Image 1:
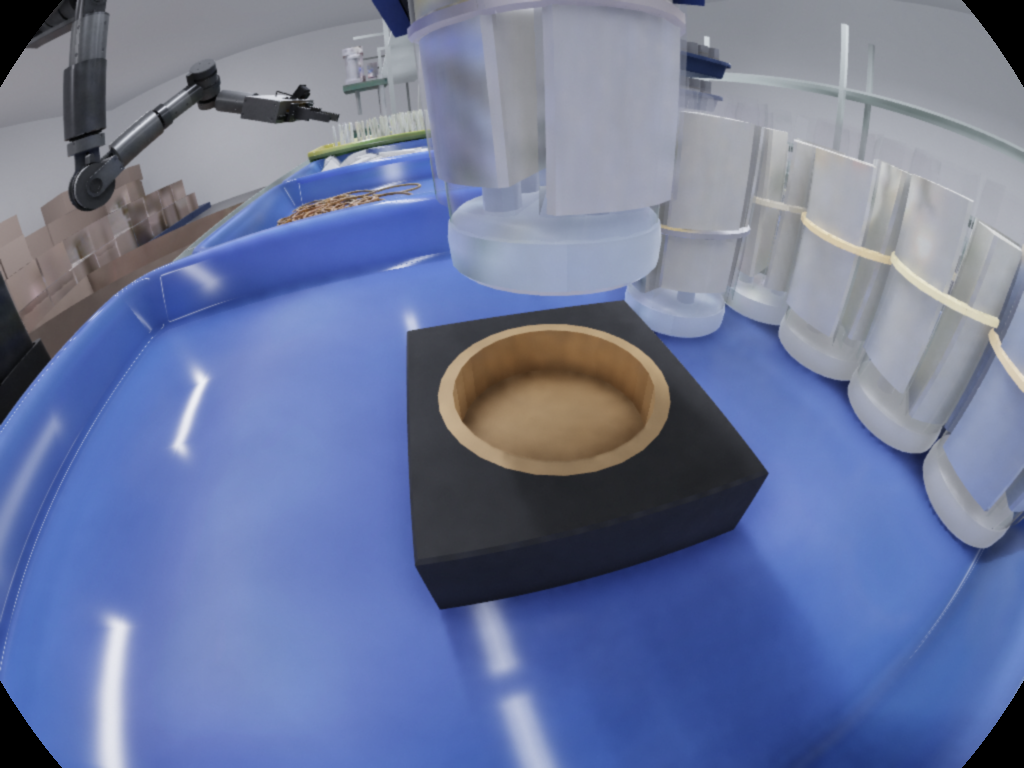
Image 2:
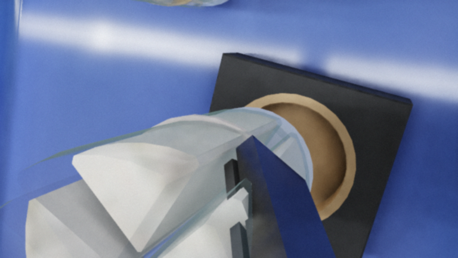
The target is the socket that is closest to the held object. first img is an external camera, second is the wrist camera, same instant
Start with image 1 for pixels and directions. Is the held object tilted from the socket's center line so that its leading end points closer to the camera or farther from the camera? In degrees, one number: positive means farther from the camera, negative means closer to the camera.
-1
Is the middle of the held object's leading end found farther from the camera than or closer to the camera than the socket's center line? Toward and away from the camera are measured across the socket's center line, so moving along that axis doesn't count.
farther
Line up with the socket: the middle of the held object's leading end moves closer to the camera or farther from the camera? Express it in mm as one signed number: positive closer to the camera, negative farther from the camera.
6.2
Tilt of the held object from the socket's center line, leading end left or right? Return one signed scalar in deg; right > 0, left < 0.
1
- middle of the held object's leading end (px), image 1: [554, 254]
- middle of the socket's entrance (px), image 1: [554, 383]
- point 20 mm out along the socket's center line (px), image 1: [555, 291]
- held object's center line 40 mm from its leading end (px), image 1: [547, 26]
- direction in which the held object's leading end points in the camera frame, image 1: [0.06, 0.79, 0.62]
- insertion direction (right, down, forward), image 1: [0.05, 0.78, 0.63]
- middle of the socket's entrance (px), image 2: [285, 162]
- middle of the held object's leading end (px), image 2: [250, 168]
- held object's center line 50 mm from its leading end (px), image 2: [180, 229]
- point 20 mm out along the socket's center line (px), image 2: [272, 176]
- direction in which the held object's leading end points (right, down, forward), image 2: [0.32, -0.16, 0.94]
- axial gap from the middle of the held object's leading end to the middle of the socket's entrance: 24.3 mm
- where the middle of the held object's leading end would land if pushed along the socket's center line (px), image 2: [269, 152]
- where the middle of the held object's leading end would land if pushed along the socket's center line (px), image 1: [553, 364]
